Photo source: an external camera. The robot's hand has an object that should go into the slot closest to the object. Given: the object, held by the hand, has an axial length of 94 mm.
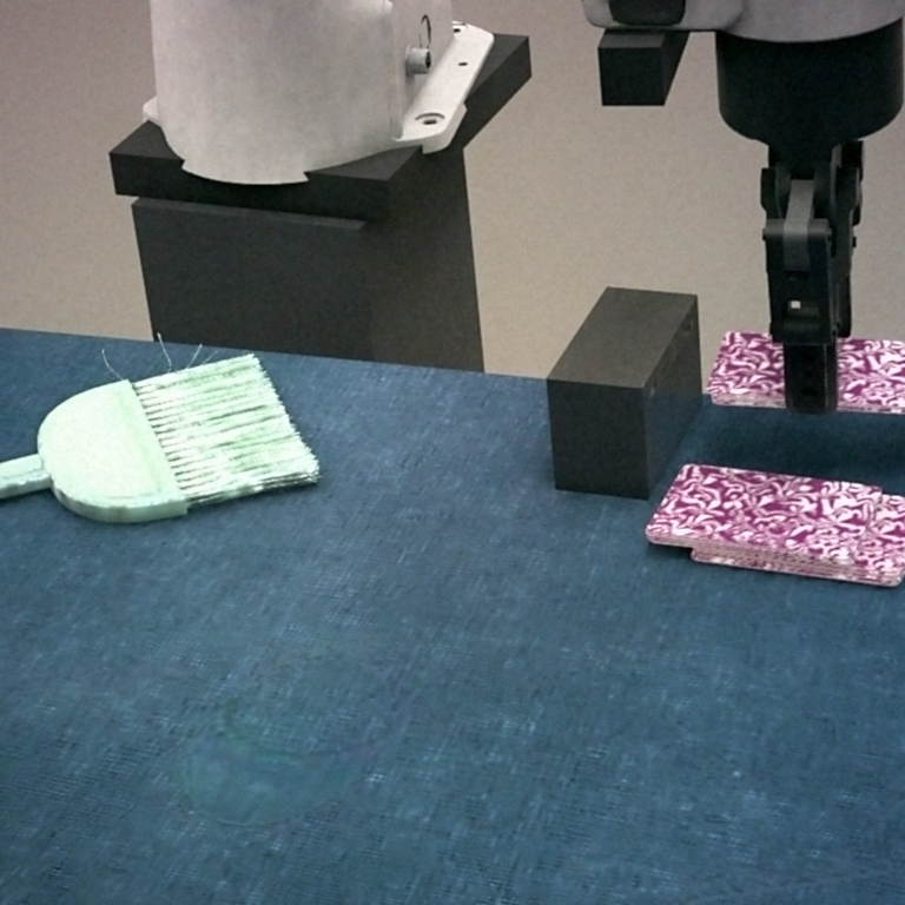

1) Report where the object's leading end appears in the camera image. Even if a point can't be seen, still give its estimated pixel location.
[713, 365]

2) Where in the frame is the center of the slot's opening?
[671, 357]

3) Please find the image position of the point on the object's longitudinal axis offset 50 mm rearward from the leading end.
[829, 371]

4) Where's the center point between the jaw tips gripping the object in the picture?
[819, 366]

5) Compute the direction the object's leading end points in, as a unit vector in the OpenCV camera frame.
[-0.98, -0.06, 0.21]

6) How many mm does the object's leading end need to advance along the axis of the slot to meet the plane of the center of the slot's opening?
18.8 mm

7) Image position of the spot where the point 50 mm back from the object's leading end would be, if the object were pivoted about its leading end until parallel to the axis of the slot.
[826, 376]

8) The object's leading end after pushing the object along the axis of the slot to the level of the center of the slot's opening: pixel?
[672, 361]

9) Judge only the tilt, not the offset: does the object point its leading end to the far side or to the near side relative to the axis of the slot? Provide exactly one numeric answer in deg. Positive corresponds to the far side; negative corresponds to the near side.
-8

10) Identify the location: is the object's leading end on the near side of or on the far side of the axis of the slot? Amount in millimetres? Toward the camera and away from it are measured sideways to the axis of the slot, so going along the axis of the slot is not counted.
far side, 1.7 mm

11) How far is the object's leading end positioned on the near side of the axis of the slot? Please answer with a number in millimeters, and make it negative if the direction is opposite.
-1.7
